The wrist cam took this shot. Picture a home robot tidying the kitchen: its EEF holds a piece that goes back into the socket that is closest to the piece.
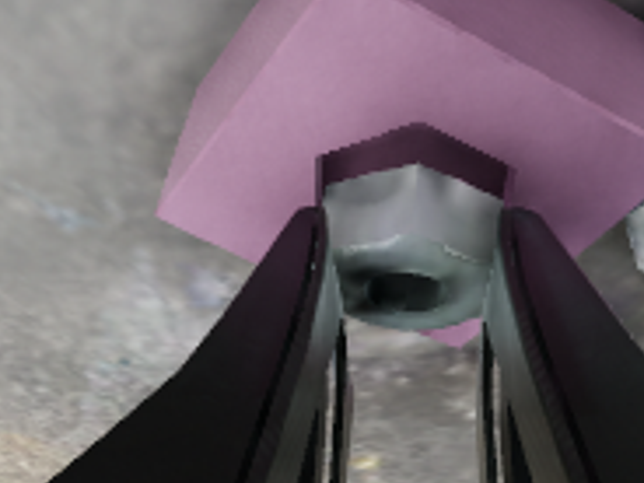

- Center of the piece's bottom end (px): (412, 215)
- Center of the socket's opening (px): (412, 203)
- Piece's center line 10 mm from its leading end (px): (406, 293)
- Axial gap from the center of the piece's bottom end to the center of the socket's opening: 2 mm
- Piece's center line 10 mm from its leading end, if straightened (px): (407, 285)
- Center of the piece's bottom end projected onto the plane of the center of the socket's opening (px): (412, 204)
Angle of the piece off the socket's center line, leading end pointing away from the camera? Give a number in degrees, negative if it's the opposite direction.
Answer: -8.4
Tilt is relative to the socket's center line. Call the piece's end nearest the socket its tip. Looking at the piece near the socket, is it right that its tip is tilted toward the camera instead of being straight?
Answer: Yes
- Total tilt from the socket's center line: 8.5°
